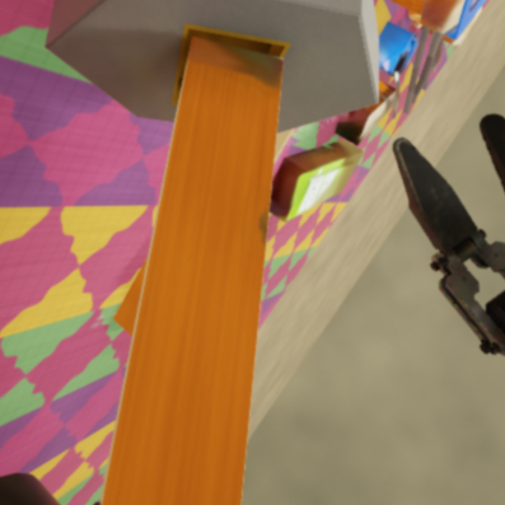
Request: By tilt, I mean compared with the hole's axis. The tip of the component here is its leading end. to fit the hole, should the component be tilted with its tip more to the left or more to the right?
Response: left
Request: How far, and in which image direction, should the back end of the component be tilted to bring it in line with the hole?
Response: 3° to the right
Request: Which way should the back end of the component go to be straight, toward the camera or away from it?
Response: Away from the camera, by 9°.
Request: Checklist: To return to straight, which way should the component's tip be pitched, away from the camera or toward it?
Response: The tip should be pitched 9° toward the camera.
